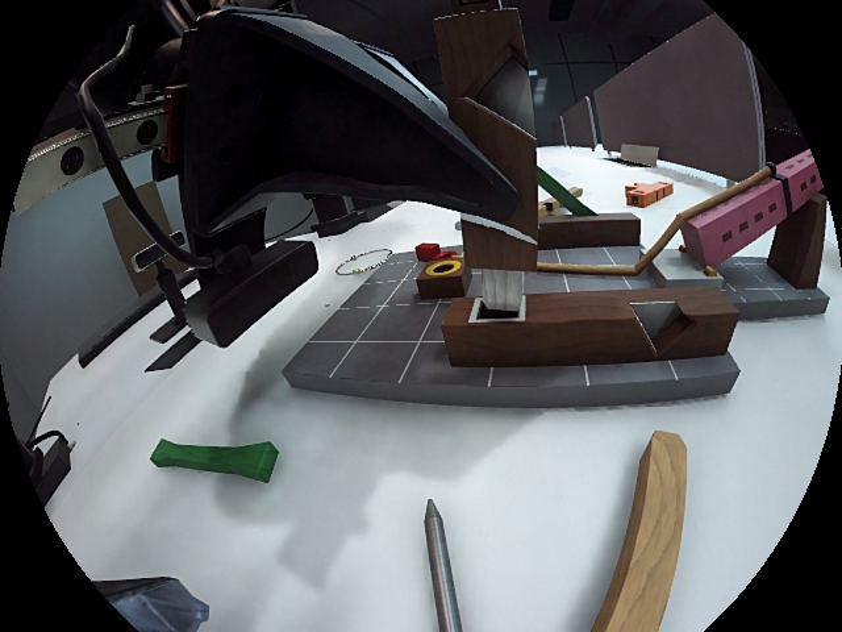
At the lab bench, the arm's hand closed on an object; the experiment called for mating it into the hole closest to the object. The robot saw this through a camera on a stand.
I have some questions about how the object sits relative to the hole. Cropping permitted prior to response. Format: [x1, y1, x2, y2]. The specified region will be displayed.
[420, 220, 560, 360]
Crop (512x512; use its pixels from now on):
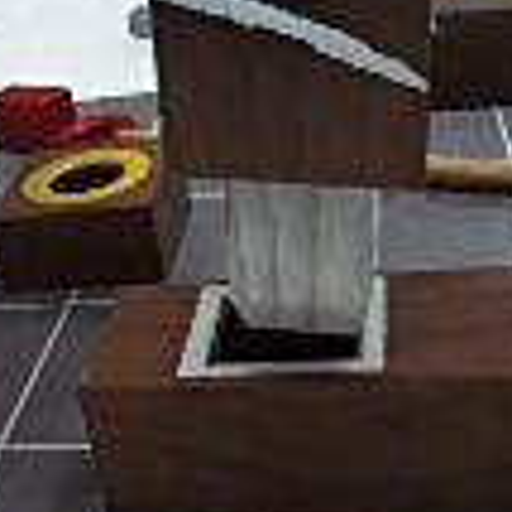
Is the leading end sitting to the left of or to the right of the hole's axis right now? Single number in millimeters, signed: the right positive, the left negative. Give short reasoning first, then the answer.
Leading end at (305, 308), hole at (286, 324)
Gap along the axis ≈ 2.1 mm
Pushed straight in, it lands at (308, 328)
Its miss has a component of 20.9 px to the right
Scale that way ≈ 10.94 px/mm
Offset = 20.9 / 10.94 = 1.9 mm
So: 1.9
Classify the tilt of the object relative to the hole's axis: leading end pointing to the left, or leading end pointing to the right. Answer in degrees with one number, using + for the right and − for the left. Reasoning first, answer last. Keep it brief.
Leading end at (305, 308)
20 mm back along its center line: (305, 93)
If it were straight, that would be at (277, 92)
The difference has a component of 27.0 px to the right
At about 12.3 px/mm, that's 27.0 / 12.3 = 2.2 mm
Its tail end leans asin(2.2 / 20) = 6° that way, so its leading end points to the left
So: -6
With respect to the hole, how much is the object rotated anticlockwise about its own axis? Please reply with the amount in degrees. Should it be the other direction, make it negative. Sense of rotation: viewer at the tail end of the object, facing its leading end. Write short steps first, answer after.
Across its leading end, its midline runs from (248, 303) to (364, 312)
Matched to the hole, that would run from (247, 305) to (364, 311)
So it's rolled about 3° clockwise
So: -3
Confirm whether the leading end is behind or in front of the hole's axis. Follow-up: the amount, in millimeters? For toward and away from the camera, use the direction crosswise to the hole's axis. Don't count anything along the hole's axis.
In front, 1.1 mm
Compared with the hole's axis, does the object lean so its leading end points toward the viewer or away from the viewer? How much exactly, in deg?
Away, 2°
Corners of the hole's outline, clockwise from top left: (223, 296), (360, 289), (357, 356), (206, 362)
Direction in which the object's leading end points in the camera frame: [0.14, 0.83, 0.54]
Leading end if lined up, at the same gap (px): (284, 304)
